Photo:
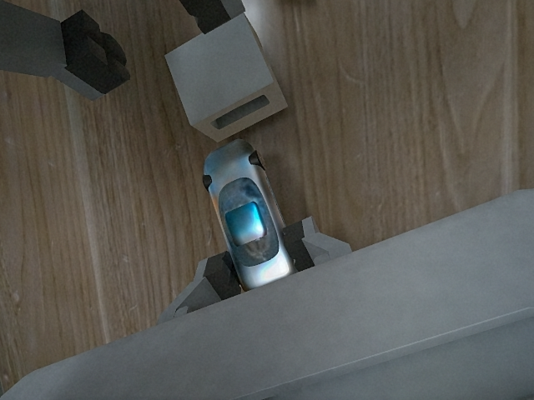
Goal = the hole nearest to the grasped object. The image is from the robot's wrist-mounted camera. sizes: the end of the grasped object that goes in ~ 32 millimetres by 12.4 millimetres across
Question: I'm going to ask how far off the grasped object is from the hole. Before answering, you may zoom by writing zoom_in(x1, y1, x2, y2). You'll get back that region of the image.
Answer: zoom_in(20, 60, 330, 370)
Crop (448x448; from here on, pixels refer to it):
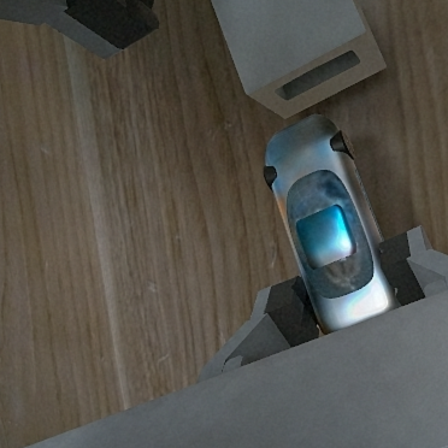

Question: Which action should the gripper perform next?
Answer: Move the grasped object 1.41 cm to the right and 0.35 cm away from the viewer. Then slide it straight in.

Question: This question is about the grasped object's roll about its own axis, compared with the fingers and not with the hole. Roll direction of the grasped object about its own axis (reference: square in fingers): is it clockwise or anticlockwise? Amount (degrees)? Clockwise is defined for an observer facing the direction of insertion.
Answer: Anticlockwise, 2°

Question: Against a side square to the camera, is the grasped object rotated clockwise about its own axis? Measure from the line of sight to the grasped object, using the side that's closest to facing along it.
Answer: No
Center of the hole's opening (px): (317, 76)
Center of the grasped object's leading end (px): (294, 123)
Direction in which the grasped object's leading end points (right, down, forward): [-0.34, -0.91, 0.21]
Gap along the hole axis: 1.56 cm
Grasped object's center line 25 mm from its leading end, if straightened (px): (319, 186)
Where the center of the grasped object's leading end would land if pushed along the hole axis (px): (280, 86)
